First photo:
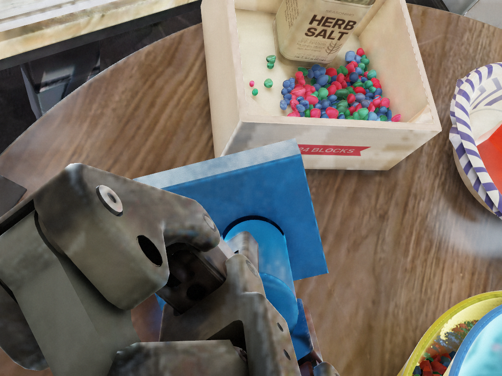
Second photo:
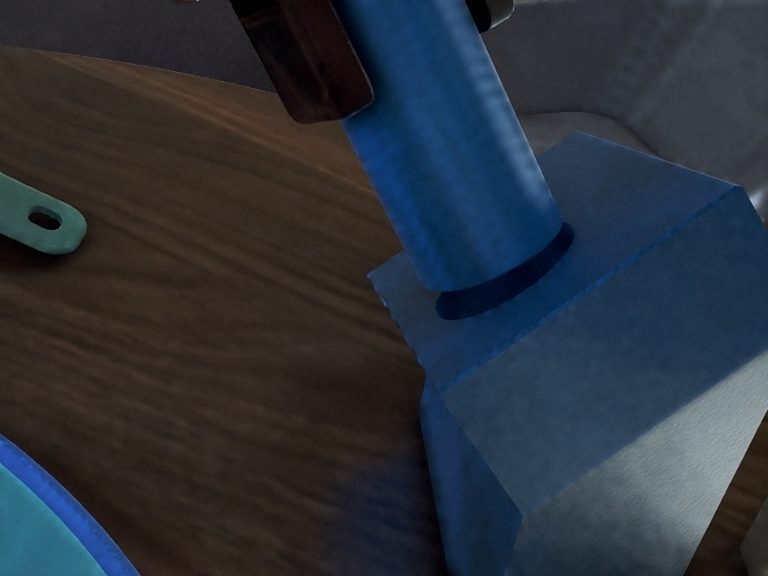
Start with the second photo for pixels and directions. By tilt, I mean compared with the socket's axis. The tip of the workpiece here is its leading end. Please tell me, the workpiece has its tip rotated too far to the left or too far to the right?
Too far to the left.

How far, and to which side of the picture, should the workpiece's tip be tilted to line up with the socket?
7° to the right
